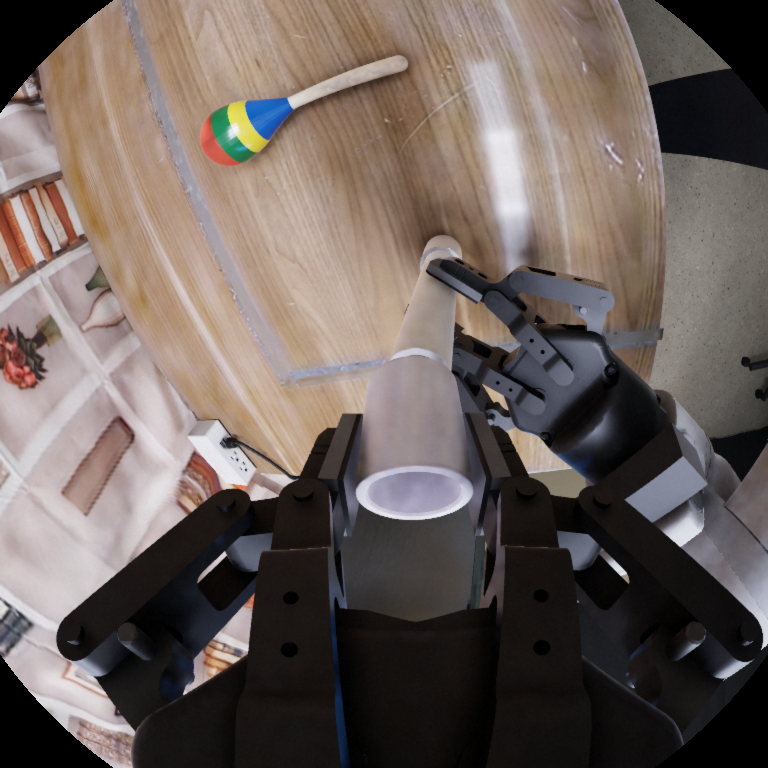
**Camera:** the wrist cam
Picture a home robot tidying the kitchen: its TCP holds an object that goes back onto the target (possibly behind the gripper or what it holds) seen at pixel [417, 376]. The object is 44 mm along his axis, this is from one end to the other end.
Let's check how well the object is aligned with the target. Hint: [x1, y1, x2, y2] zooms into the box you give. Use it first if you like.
[300, 260, 590, 550]
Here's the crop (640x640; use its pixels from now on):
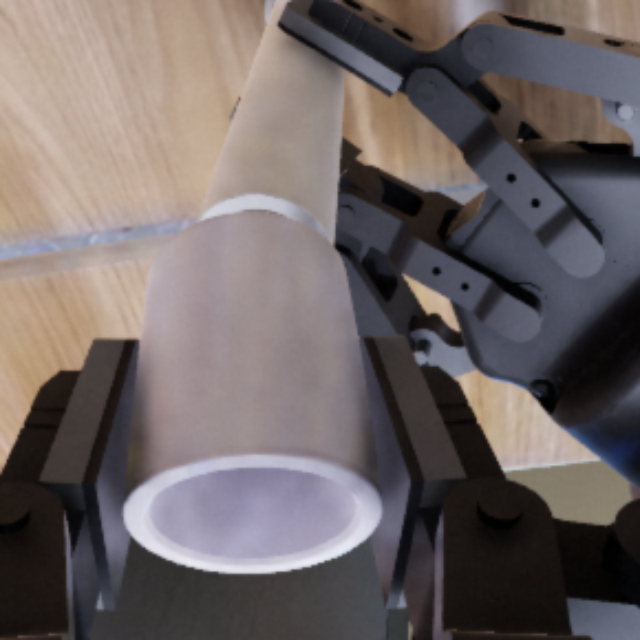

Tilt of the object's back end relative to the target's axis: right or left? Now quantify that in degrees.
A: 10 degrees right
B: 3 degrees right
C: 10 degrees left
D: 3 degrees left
A

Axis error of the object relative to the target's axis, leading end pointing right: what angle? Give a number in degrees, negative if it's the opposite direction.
-10

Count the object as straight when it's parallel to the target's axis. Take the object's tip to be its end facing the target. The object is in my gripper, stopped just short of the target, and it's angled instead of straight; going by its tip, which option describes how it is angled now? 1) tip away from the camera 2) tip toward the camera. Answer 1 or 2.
2

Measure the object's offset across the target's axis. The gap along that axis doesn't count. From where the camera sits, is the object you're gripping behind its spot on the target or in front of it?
In front
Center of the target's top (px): [260, 257]
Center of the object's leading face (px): [247, 289]
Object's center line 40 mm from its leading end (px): [252, 499]
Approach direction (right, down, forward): [0.21, -0.62, 0.76]
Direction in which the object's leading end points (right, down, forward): [0.04, -0.68, 0.73]
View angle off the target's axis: 38 degrees
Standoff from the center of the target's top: 13 mm
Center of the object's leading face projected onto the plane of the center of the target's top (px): [257, 244]
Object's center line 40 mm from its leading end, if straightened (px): [200, 484]
